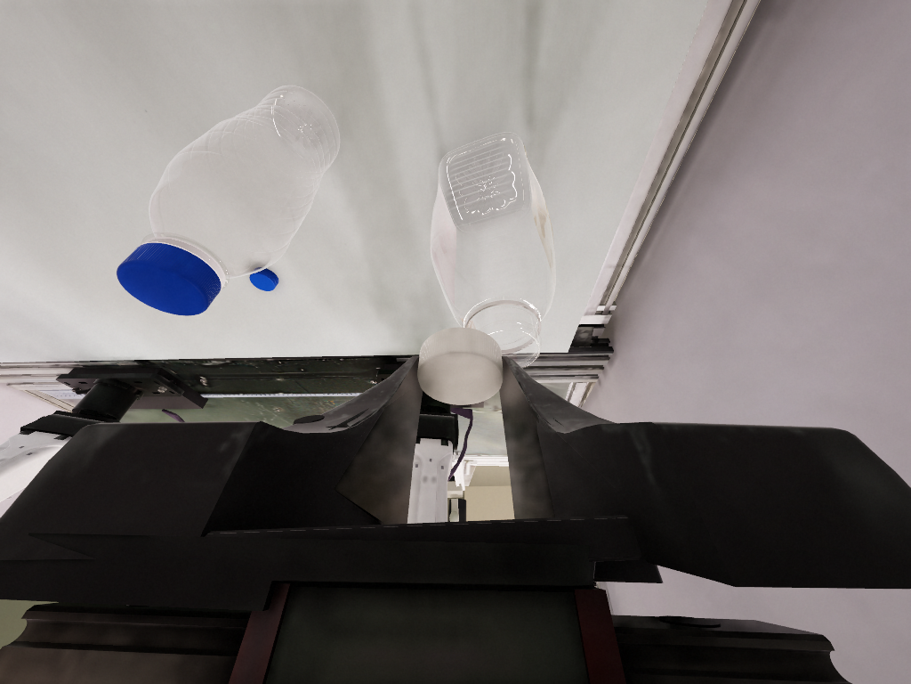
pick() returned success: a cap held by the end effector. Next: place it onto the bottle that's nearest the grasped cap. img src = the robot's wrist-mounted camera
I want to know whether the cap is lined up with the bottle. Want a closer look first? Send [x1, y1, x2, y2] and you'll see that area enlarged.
[310, 190, 610, 490]
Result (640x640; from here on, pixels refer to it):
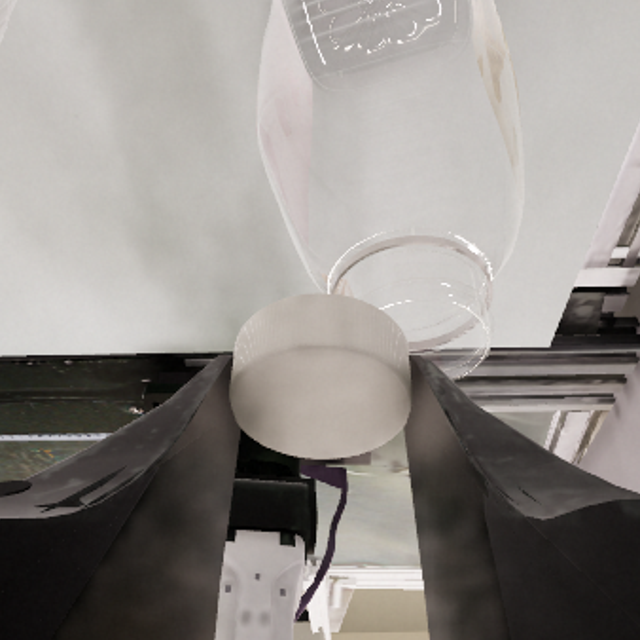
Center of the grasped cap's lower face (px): [321, 358]
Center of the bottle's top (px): [415, 348]
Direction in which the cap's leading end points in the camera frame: [0.03, -0.70, 0.71]
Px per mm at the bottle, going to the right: 4.1
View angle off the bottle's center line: 52.8 degrees
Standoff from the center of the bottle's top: 2.9 mm
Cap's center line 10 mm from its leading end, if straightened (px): [321, 392]
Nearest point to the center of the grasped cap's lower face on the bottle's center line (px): [416, 358]
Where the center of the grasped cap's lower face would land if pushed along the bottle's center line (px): [321, 348]

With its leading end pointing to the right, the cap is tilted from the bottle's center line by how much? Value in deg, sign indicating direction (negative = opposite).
0.0

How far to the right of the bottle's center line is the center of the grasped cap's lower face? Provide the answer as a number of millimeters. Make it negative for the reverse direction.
-23.2

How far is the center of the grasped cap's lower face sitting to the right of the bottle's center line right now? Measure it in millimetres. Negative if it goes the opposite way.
-23.2

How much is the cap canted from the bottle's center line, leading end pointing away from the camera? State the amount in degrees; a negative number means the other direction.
5.9
